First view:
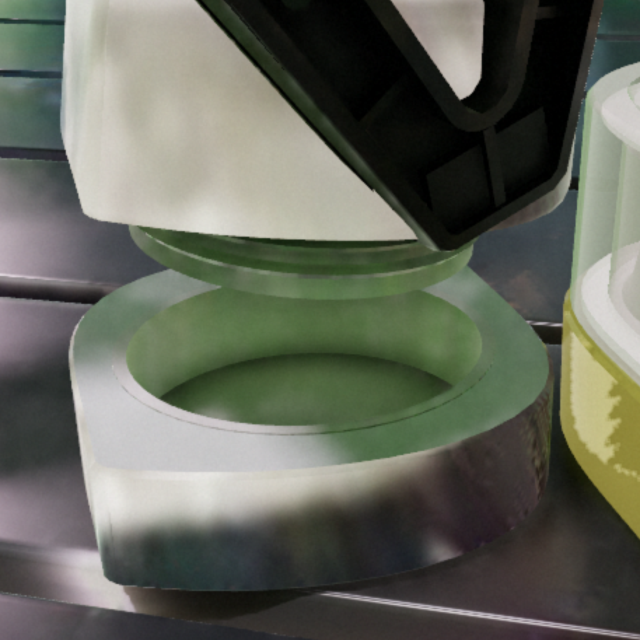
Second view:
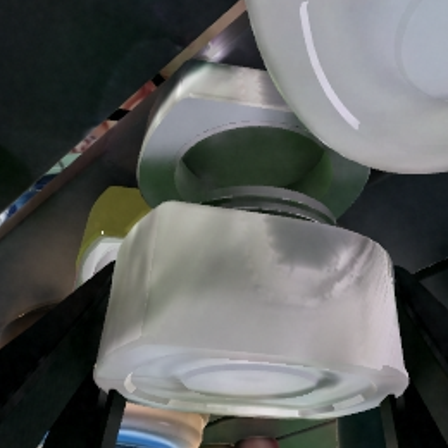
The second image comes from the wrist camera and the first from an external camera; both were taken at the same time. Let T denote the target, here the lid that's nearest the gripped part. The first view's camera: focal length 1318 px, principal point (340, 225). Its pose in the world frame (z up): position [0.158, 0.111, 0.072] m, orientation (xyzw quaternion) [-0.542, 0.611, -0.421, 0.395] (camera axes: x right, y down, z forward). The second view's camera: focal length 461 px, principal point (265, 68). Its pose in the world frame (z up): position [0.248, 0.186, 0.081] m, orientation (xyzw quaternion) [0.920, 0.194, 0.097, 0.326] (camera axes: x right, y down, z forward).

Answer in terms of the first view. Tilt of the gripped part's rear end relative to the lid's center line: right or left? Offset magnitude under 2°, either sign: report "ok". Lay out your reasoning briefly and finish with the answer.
Leading end at (302, 229)
10 mm back along its center line: (308, 137)
If it were straight, that would be at (298, 137)
The difference has a component of 10.3 px right
At about 9.87 px/mm, that's 10.3 / 9.87 = 1.0 mm
Its rear end leans asin(1.0 / 10) = 6° that way, so its leading end points left
=> Right
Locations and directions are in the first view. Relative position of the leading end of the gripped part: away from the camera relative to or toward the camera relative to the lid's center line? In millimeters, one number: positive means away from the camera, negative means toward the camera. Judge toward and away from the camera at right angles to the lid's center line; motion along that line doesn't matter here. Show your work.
The first view: leading end at (302, 229), lid at (304, 339)
The second view: leading end at (254, 228), lid at (254, 181)
Let g be the gap along the axis, d the offset away from the first view's camera, and s the offset to the right in the first view
s ≈ 0.2 mm
In the first view it looks 11.3 mm out along the axis: 0.91 g + 0.41 d = 11.3
In the second view it looks -0.4 mm across the axis (right is positive): 0.88 d - 0.48 s = -0.4
Solving: g = 12.6 mm, d = -0.3 mm
=> -0.3
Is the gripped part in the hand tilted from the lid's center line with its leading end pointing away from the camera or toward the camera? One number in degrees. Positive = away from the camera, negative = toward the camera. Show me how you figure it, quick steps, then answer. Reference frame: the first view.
If it were straight, the gripped part would be seen about 70° from end-on
It's seen about 69° from end-on
Its rear end leans 70 - 69 = 1° toward the camera, so its leading end points away from the camera
=> 1
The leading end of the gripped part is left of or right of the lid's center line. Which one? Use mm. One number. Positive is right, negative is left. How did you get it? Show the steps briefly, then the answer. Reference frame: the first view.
Leading end at (302, 229), lid at (304, 339)
Gap along the axis ≈ 12.6 mm
Pushed straight in, it lands at (306, 340)
Its miss has a component of 2.1 px right
Scale that way ≈ 9.33 px/mm
Offset = 2.1 / 9.33 = 0.2 mm
=> 0.2
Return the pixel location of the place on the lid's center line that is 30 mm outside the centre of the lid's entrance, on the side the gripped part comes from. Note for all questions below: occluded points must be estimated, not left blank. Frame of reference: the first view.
(293, 64)
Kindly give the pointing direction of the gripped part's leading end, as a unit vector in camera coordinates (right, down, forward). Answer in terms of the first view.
[-0.08, 0.93, 0.35]
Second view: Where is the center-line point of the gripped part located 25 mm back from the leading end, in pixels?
(250, 359)
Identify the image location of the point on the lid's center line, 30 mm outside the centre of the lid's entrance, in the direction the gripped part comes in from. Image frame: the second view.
(260, 311)
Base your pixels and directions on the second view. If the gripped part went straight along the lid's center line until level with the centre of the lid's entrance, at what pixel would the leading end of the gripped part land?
(253, 181)
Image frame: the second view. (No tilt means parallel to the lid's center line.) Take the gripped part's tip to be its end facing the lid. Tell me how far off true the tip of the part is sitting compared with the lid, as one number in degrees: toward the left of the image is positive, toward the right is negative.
-4°
